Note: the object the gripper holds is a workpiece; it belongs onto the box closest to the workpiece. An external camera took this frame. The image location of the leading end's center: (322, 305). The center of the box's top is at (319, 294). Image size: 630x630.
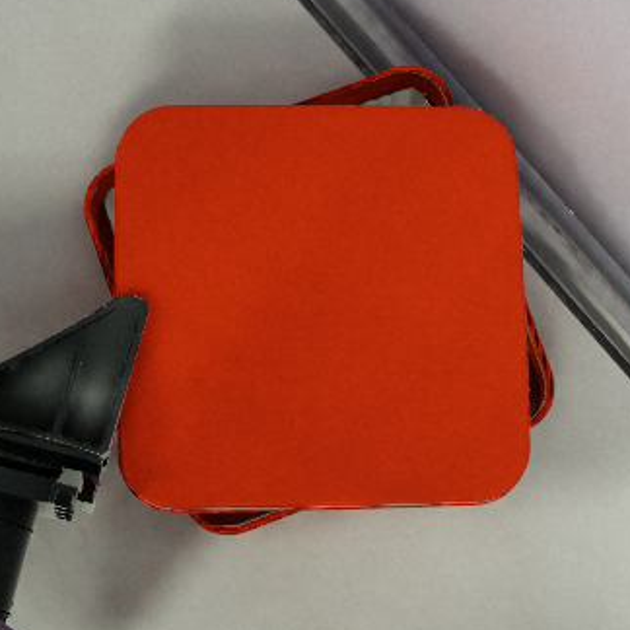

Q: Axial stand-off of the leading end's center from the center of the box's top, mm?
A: Unclear from nearly end-on: about 0 to 55 mm. A side view would help.

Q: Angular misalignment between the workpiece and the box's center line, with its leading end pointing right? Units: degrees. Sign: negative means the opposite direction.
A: -6

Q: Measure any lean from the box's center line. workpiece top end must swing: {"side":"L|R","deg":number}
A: {"side":"L","deg":6}

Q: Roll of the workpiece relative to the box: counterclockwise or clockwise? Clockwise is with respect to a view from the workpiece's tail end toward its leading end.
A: Clockwise

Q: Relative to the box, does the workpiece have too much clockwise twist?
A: Yes.

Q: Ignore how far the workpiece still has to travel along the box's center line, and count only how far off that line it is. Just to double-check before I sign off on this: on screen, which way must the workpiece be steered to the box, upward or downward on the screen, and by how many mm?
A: Upward, 8 mm
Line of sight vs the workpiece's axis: 12 degrees
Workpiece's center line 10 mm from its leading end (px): (324, 301)
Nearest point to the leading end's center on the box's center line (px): (320, 289)
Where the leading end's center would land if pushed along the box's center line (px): (321, 310)
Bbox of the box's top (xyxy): [71, 52, 567, 545]
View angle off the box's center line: 6 degrees
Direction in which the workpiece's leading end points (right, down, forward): [-0.16, 0.20, 0.97]

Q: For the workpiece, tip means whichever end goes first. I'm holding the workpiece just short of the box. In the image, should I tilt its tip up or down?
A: Up
